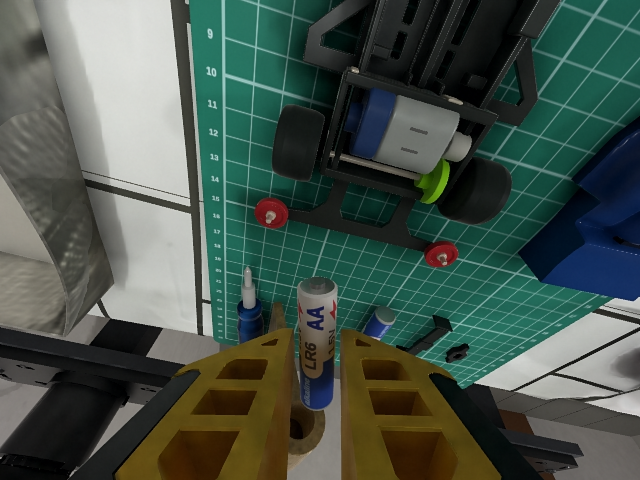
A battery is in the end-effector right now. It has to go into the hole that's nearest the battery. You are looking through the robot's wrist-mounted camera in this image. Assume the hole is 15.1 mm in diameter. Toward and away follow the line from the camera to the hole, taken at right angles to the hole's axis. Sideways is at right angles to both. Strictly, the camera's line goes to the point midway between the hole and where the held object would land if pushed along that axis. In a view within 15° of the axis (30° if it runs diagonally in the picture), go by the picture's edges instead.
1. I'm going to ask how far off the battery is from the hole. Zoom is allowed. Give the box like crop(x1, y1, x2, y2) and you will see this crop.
crop(210, 280, 410, 480)
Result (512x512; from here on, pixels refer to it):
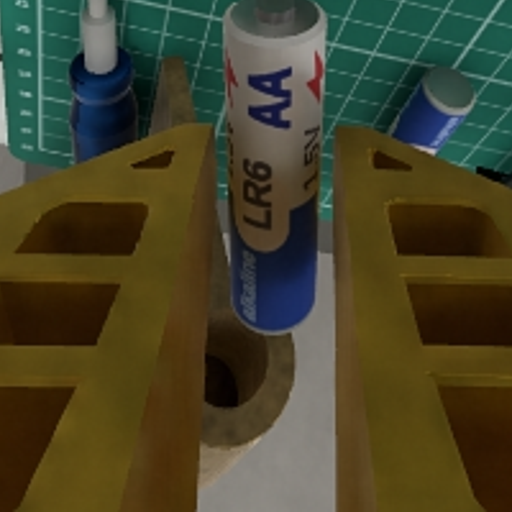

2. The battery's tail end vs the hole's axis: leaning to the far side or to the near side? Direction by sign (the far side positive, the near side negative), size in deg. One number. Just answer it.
11

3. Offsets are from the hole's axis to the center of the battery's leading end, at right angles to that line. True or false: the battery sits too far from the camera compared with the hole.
True

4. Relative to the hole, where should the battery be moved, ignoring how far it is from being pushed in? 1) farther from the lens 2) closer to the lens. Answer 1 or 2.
2

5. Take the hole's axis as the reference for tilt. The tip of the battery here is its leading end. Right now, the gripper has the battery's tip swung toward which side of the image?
Right

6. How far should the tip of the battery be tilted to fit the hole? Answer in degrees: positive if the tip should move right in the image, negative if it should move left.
-21°

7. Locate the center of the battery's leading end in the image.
(273, 297)

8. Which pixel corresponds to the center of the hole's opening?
(227, 355)

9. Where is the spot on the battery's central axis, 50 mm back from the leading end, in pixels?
(275, 8)

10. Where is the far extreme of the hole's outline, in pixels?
(251, 317)

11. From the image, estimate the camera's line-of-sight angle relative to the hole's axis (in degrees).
16 degrees

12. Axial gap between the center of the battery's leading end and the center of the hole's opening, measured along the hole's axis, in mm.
31 mm

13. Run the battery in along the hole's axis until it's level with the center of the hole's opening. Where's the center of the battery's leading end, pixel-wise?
(236, 355)

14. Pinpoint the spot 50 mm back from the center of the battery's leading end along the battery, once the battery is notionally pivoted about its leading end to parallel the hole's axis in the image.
(380, 128)

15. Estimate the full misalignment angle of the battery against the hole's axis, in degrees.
23 degrees
